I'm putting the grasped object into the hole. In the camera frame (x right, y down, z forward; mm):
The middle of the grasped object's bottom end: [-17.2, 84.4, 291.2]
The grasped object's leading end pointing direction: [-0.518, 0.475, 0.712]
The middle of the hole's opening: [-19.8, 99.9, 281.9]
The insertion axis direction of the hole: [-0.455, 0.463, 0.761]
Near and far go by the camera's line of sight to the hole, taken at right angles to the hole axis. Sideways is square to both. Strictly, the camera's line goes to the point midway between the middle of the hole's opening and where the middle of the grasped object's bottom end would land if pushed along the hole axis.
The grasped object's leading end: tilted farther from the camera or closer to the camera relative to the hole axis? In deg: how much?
5° closer

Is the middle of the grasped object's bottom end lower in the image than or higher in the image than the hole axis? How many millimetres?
14.3 mm higher

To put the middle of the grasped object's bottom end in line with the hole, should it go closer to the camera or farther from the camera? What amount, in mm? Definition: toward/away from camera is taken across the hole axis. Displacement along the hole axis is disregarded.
11.3 mm closer
